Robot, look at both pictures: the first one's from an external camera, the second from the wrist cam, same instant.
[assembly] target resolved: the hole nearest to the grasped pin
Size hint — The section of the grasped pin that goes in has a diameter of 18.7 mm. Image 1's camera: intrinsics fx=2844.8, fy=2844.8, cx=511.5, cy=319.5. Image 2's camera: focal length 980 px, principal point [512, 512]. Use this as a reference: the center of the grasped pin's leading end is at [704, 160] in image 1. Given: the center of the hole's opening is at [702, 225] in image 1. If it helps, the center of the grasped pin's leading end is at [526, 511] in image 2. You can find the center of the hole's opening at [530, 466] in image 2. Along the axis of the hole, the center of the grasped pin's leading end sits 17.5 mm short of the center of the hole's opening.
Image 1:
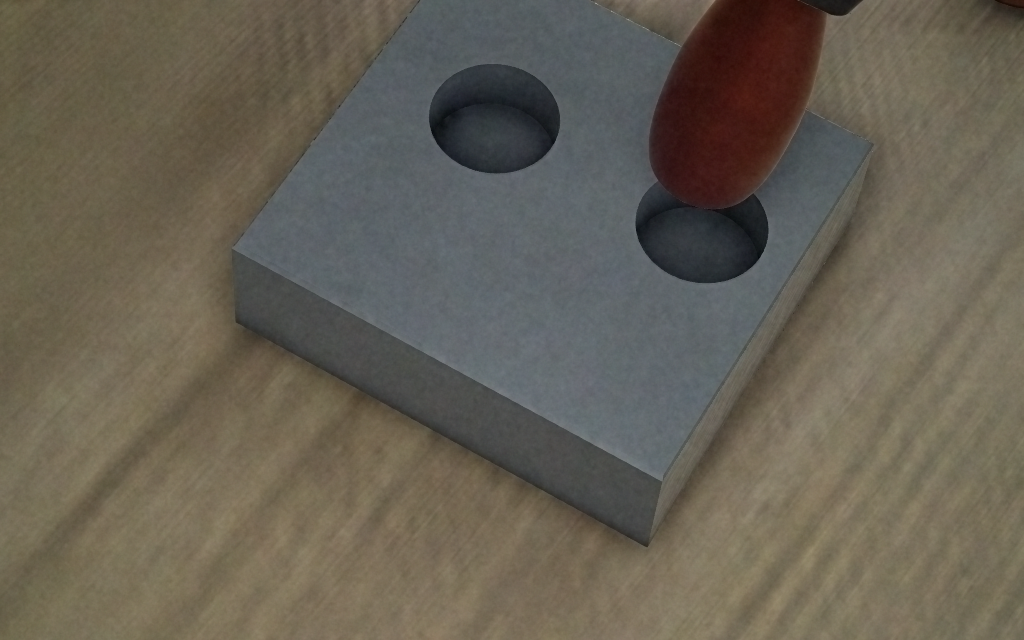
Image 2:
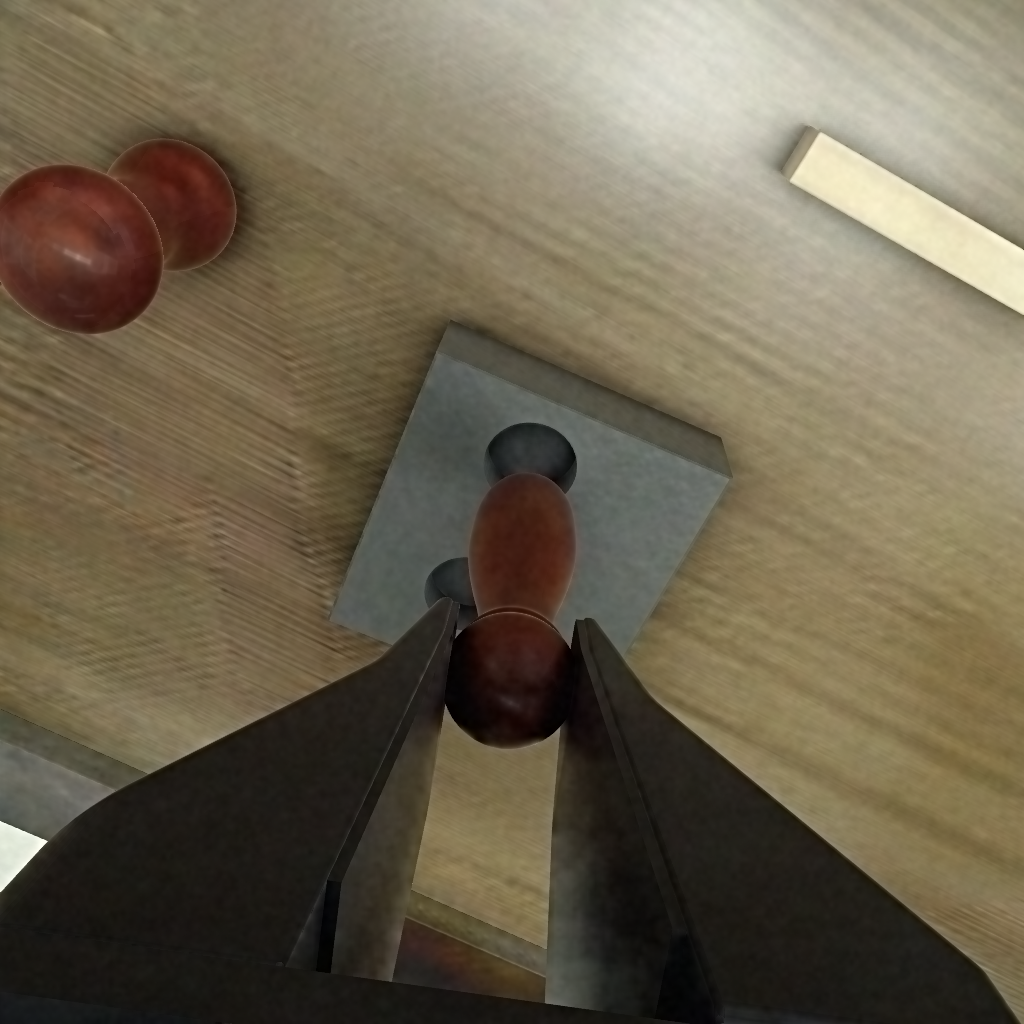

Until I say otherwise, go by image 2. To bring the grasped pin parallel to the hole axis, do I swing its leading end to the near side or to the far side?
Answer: Near side
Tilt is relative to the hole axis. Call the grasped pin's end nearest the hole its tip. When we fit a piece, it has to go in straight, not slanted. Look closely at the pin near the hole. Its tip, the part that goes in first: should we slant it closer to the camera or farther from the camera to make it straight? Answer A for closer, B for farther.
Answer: A
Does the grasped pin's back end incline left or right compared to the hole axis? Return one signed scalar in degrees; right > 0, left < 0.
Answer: 0
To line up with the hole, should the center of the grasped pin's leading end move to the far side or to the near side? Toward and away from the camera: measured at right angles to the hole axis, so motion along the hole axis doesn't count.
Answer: Near side
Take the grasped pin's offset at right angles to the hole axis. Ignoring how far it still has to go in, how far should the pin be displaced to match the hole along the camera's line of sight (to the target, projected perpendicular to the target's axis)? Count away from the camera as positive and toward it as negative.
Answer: -1.6 mm
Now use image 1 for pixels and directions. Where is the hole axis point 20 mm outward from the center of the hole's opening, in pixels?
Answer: [718, 150]
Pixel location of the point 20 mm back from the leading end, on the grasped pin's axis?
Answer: [740, 84]
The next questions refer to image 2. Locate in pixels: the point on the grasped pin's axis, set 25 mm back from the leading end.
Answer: [521, 562]
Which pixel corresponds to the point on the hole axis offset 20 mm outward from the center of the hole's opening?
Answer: [524, 510]
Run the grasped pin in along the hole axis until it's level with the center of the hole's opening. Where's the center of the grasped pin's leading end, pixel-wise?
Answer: [531, 473]
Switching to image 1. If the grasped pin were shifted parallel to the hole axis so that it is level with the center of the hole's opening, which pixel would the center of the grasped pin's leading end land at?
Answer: [690, 225]
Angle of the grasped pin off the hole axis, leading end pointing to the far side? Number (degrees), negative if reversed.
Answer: +1
